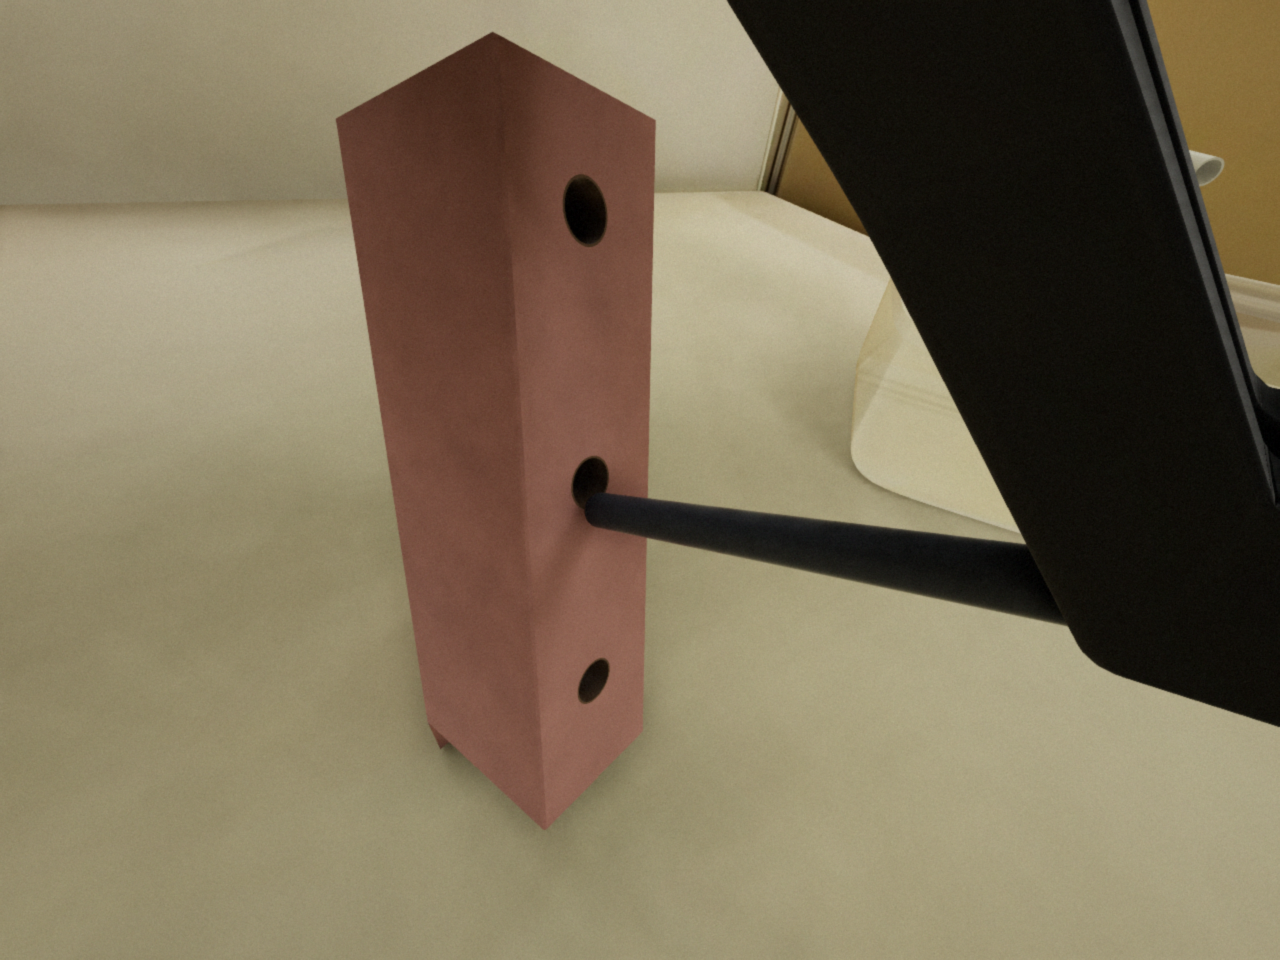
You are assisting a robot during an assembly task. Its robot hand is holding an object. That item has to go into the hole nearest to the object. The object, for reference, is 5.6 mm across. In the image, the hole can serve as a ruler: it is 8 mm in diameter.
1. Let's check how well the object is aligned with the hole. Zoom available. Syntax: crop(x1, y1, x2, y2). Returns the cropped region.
crop(530, 350, 770, 590)
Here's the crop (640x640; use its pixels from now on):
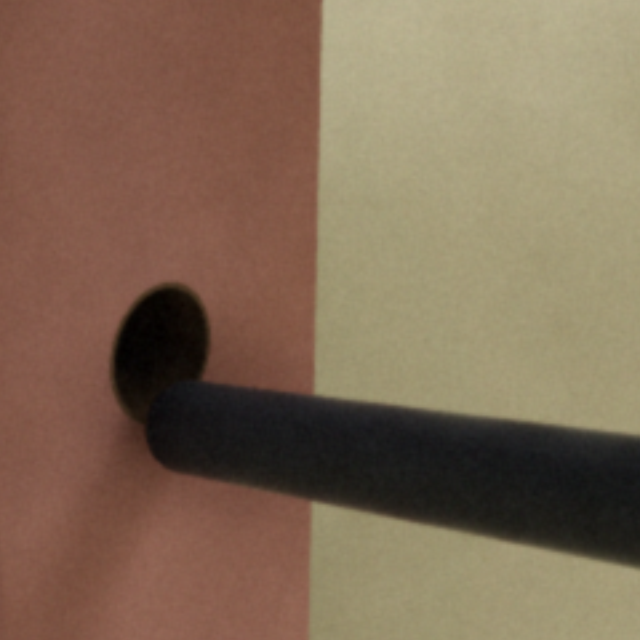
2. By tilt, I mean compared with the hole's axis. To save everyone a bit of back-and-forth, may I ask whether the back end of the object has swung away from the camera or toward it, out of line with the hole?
Toward
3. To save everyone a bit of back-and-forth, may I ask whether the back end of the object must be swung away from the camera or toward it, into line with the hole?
Away
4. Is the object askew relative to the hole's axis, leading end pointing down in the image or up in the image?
Down
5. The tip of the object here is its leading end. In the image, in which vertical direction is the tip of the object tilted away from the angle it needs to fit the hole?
Down
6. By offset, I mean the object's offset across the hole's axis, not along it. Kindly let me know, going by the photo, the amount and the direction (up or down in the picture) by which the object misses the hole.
Down, 3.8 mm
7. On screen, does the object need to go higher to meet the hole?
Yes
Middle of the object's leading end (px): [180, 425]
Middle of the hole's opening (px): [162, 353]
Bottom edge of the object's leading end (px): [169, 471]
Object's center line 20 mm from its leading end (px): [433, 467]
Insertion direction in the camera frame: [-0.79, -0.20, 0.58]
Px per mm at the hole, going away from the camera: 10.9
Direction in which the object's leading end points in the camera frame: [-0.67, -0.06, 0.74]
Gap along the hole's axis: 2.4 mm
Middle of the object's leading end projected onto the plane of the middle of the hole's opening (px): [152, 416]
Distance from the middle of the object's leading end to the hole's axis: 3.9 mm
